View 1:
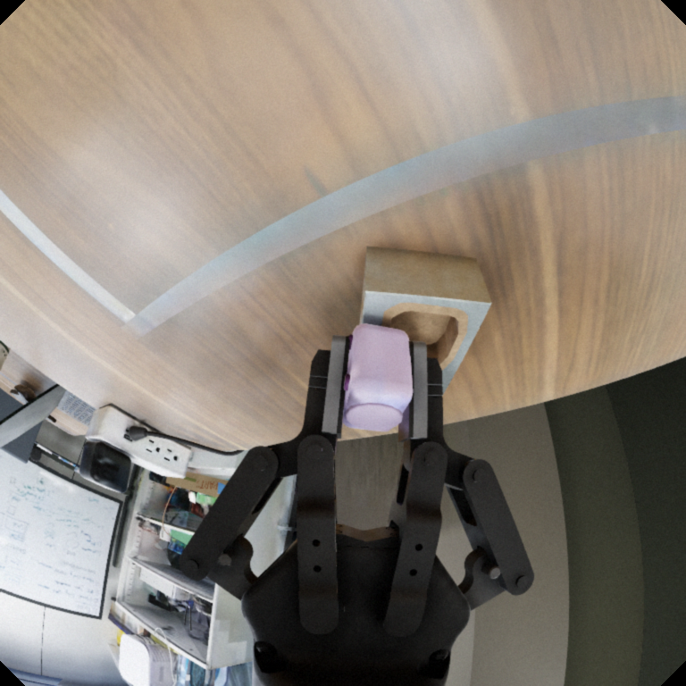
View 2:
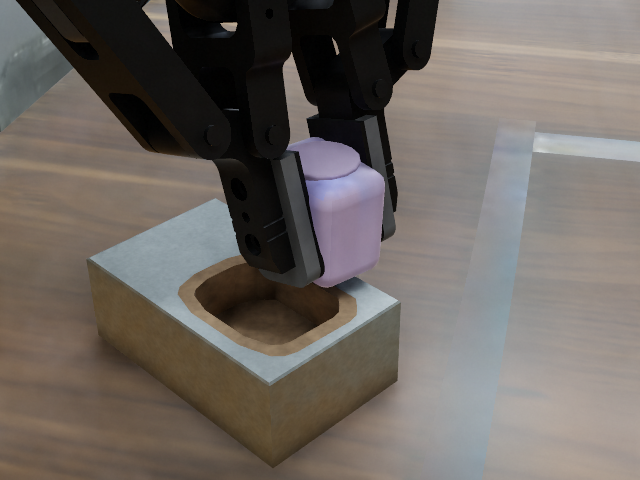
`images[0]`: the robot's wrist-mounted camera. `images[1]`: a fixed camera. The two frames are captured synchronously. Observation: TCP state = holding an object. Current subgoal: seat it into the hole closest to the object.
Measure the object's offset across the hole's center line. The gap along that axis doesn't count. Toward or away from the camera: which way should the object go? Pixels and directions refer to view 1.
Away from the camera
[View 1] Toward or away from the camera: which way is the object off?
Toward the camera
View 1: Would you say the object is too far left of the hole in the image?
Yes
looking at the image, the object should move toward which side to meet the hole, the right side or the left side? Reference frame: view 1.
the right side
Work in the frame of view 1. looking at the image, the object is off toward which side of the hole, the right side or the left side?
the left side
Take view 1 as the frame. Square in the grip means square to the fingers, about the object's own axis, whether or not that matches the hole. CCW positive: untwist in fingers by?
+6°
